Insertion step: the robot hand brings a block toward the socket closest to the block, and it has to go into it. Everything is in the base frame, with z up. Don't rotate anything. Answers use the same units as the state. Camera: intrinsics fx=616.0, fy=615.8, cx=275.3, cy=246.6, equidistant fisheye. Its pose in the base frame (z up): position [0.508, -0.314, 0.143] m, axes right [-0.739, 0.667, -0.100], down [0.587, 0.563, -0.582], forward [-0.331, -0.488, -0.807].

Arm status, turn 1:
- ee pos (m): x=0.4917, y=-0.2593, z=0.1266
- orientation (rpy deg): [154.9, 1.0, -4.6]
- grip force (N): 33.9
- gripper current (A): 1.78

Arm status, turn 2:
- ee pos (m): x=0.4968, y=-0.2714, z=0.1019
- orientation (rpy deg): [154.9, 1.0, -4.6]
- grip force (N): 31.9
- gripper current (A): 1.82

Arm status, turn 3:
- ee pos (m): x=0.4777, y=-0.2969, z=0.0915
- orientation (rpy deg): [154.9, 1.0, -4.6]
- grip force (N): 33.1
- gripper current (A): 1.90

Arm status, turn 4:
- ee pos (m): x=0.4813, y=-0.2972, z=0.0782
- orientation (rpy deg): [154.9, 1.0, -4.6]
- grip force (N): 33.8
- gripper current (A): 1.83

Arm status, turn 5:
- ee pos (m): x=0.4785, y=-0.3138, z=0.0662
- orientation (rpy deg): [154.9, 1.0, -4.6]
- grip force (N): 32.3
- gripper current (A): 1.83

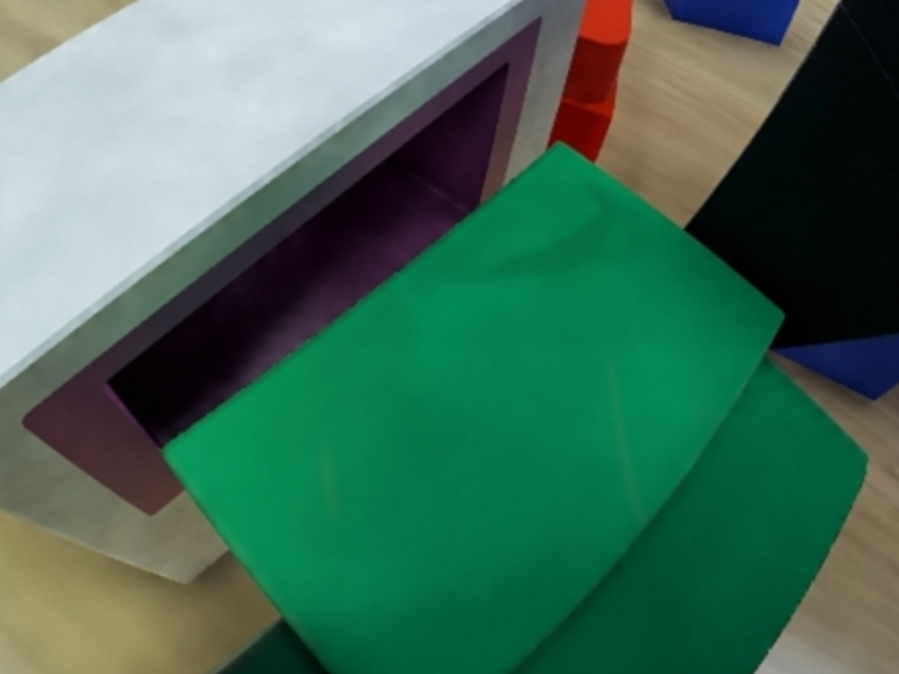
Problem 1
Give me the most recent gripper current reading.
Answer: 1.83 A
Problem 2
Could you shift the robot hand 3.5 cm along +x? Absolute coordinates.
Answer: x=0.5135, y=-0.3138, z=0.0662
